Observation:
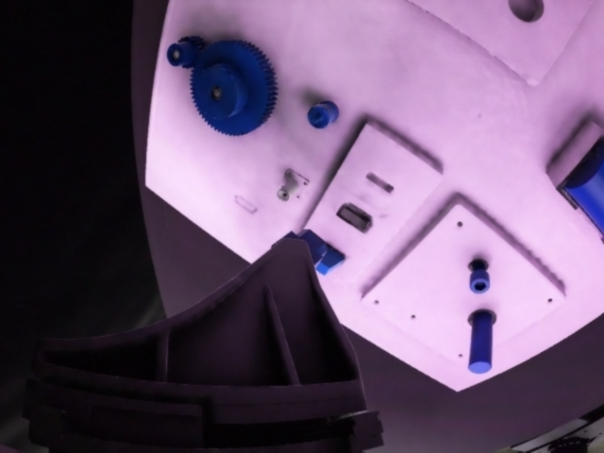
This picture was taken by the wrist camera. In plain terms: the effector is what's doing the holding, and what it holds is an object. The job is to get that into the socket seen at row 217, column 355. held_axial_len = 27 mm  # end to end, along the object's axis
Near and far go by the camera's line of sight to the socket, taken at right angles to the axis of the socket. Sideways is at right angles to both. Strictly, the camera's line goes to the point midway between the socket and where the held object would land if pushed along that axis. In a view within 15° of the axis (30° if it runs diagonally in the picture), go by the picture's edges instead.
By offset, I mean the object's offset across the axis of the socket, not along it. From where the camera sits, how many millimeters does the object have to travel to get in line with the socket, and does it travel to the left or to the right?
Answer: 13.1 mm, to the right
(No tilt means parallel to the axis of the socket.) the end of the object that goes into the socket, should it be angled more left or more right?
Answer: left
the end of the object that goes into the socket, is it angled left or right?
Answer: right
